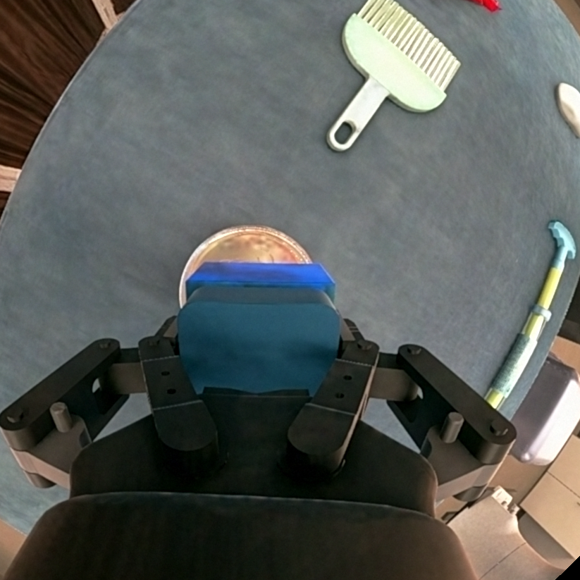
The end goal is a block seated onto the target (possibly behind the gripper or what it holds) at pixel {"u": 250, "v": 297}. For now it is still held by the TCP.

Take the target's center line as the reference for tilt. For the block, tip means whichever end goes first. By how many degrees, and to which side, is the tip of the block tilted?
9° to the right
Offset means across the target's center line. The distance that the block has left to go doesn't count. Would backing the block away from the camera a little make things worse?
Yes
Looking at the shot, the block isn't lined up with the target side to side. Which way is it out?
Right
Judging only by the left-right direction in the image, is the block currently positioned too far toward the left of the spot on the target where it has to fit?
No
